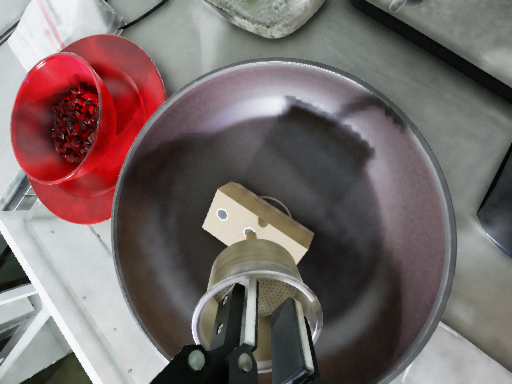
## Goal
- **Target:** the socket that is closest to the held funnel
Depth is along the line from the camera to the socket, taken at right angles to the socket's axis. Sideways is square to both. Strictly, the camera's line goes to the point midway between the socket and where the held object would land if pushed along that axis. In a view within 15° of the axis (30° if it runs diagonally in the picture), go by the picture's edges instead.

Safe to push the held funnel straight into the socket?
No. Swing the held funnel's back end 20° to the left and 18° further from the camera, pivoting on its leading end. Shift the held funnel 2.4 mm to the left and 6.5 mm further from the camera. Then push it straight in.
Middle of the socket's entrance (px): (249, 233)
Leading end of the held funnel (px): (251, 235)
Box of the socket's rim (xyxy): [244, 228, 254, 238]
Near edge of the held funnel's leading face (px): (254, 231)
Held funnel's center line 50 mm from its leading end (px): (253, 270)
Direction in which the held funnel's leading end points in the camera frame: [-0.06, -0.31, 0.95]
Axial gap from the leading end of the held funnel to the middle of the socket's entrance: 8.9 mm
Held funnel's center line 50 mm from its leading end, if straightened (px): (222, 268)
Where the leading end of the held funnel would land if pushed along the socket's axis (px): (255, 231)
